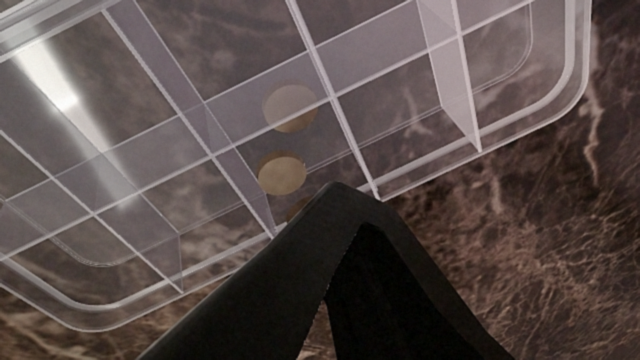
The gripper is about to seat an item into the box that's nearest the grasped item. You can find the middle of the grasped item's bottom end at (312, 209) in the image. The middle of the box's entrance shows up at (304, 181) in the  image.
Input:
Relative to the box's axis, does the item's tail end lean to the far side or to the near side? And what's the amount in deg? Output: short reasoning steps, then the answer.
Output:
If it were straight, the item would be seen about 46° from end-on
It's seen about 50° from end-on
Its tail end leans 50 - 46 = 4° to the far side, so its leading end points to the near side
Answer: Far side, 4°
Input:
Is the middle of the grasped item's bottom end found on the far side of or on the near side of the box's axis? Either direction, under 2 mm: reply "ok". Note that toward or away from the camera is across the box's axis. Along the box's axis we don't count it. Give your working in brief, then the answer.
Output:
Leading end at (312, 209), box at (304, 181)
Gap along the axis ≈ 2.5 mm
Pushed straight in, it lands at (309, 201)
Its miss has a component of 20.7 px to the far side
Scale that way ≈ 3.46 px/mm
Offset = 20.7 / 3.46 = 6.0 mm
Answer: Far side
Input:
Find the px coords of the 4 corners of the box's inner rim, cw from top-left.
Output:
(215, 157), (333, 99), (377, 200), (281, 246)
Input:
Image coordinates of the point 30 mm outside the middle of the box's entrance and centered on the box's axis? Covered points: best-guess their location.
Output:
(348, 300)
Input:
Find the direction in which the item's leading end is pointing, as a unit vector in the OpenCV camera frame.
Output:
[-0.26, -0.69, 0.68]
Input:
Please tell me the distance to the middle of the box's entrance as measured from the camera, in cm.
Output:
9.8 cm
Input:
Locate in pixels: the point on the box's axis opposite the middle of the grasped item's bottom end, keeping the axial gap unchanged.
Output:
(307, 189)
